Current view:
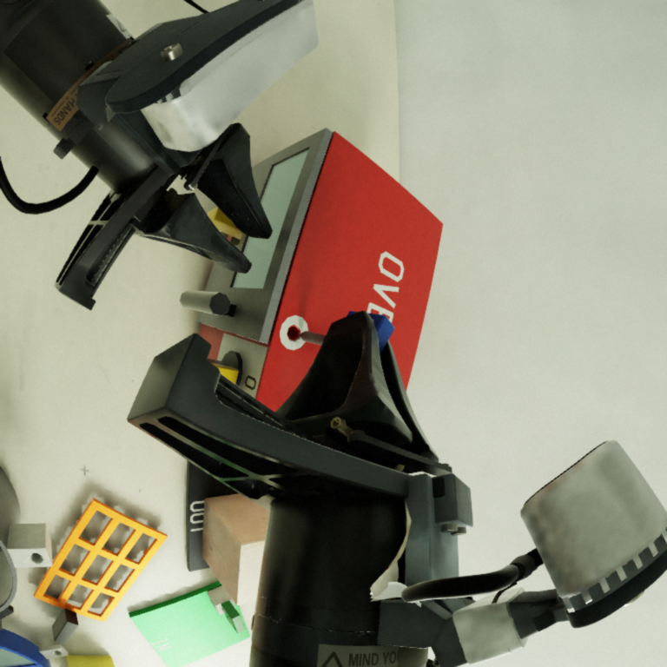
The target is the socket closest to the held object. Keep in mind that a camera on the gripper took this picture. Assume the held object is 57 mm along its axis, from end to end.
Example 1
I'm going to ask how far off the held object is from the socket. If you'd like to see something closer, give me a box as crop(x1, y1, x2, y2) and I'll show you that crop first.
crop(250, 290, 350, 390)
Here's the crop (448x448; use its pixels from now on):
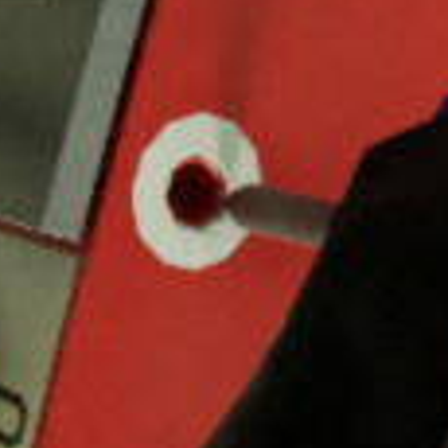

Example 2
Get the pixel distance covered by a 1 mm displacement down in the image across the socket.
7.7

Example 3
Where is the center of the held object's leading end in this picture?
(227, 201)

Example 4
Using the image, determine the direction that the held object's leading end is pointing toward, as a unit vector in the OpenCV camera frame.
[-0.66, -0.13, 0.74]

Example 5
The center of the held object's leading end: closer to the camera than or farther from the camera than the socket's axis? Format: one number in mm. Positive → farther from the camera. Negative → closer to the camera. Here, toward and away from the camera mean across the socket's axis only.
3.6

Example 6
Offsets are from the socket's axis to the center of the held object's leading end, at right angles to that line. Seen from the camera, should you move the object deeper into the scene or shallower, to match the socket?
Shallower

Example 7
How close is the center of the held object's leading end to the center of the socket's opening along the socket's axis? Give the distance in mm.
1.8 mm

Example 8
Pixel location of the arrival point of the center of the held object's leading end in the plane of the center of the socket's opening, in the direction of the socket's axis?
(219, 199)

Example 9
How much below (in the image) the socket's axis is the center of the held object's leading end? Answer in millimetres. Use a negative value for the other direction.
0.4

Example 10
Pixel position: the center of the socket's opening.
(198, 191)

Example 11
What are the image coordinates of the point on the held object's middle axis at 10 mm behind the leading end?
(274, 212)
